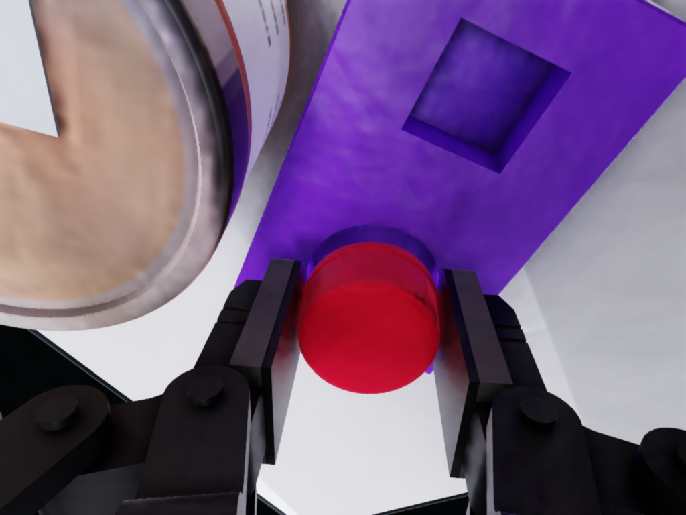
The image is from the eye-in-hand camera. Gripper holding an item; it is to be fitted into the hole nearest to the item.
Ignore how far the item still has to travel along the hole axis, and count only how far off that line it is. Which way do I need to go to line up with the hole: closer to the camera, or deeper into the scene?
Deeper into the scene.

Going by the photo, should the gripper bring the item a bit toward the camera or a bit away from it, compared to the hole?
A bit away from the camera, 4 mm.

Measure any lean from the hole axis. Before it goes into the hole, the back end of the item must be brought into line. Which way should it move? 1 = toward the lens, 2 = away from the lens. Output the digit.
2
